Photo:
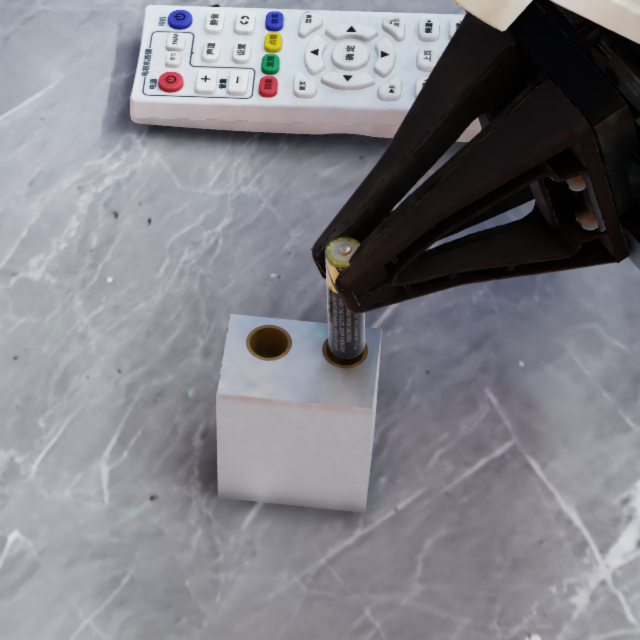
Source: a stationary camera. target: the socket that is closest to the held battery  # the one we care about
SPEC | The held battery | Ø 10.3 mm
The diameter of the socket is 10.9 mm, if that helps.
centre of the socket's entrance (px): (345, 350)
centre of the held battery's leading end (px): (346, 345)
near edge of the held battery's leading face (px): (346, 360)
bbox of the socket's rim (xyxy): [325, 335, 364, 365]
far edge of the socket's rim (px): (345, 335)
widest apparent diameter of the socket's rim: 39 px
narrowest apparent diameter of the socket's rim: 30 px
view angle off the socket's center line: 38°
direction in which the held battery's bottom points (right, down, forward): [0.03, 0.59, 0.81]
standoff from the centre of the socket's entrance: 2.4 mm
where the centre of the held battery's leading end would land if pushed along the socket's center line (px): (346, 350)

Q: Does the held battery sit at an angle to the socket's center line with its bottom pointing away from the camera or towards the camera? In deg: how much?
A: away, 3°

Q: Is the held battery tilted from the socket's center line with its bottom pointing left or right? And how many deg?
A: right, 3°
